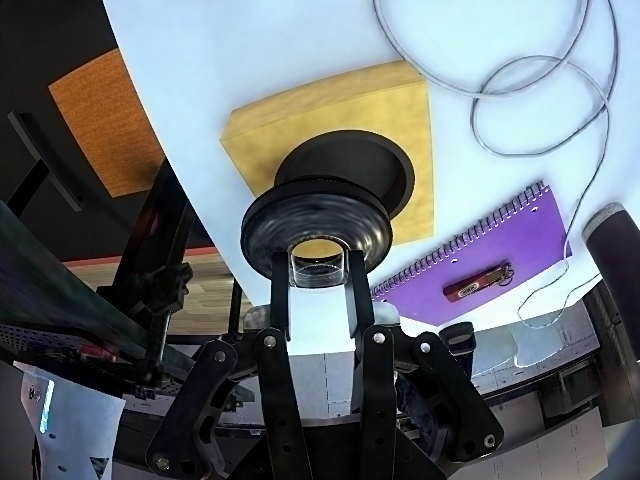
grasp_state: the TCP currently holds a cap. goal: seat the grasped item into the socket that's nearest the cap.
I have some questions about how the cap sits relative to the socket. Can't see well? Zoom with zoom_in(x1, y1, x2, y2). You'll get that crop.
zoom_in(100, 20, 470, 390)
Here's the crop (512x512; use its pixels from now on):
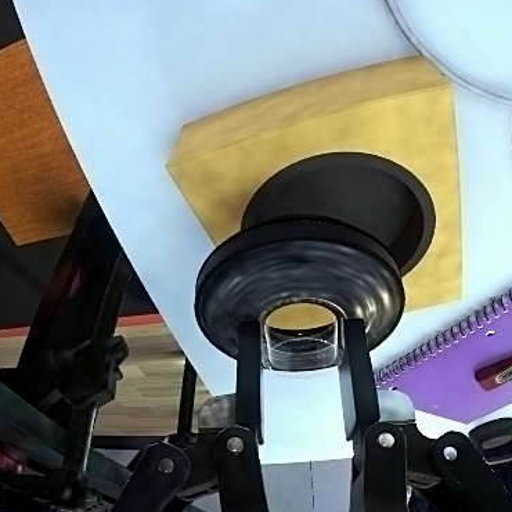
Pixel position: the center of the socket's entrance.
[339, 237]
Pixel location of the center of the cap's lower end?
[298, 286]
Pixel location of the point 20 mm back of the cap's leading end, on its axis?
[301, 327]
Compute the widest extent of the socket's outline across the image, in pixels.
173
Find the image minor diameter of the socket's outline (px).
128
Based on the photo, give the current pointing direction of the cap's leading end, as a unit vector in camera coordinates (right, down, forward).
[-0.05, -0.76, 0.64]
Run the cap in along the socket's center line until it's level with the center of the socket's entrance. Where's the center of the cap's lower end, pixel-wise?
[295, 231]
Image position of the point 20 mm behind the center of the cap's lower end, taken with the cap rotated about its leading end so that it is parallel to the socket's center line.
[301, 328]
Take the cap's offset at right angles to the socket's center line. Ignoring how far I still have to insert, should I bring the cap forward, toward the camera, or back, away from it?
I should bring it back.
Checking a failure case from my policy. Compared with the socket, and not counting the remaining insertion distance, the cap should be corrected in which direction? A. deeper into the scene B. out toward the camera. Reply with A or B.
A
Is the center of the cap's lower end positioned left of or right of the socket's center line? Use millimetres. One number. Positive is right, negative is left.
-19.3
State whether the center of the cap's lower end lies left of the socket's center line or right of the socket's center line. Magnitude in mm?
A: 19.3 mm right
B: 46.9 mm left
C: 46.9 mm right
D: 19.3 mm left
D
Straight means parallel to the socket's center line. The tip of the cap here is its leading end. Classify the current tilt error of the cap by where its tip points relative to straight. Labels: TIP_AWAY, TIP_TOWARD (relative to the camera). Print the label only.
TIP_AWAY
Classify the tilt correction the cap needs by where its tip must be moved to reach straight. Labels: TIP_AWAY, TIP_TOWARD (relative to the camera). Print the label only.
TIP_TOWARD
